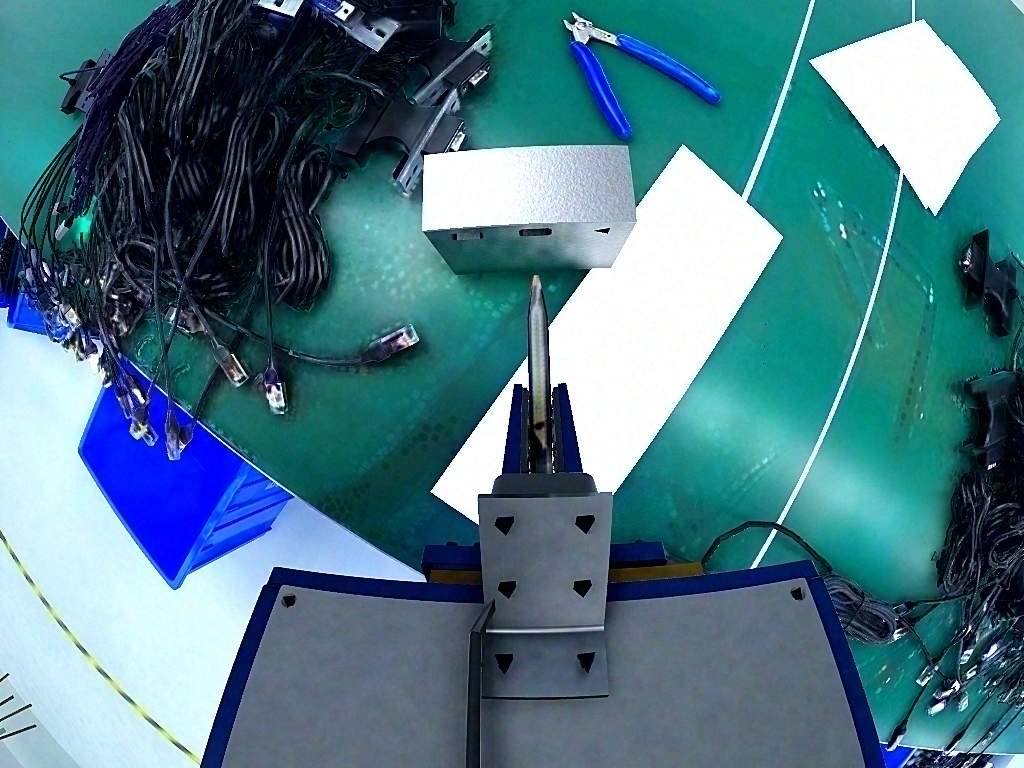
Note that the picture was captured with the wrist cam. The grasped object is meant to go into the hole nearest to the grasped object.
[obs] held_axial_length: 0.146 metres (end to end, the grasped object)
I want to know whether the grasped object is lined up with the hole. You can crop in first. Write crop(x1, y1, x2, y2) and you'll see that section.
crop(460, 200, 600, 340)
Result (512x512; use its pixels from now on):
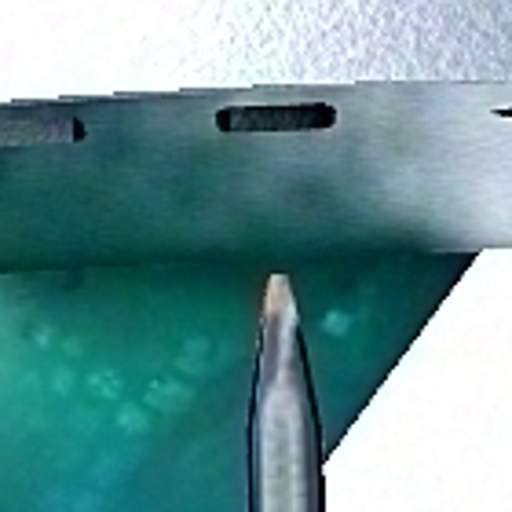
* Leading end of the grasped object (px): x=278, y=275
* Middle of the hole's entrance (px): x=275, y=118
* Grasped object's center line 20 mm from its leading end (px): x=284, y=430
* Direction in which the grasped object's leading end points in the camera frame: [-0.03, -1.00, 0.02]
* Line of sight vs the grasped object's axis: 75.6°
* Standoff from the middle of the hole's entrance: 21.9 mm
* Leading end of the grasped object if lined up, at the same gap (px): x=283, y=279
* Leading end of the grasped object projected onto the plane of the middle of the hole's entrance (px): x=271, y=114
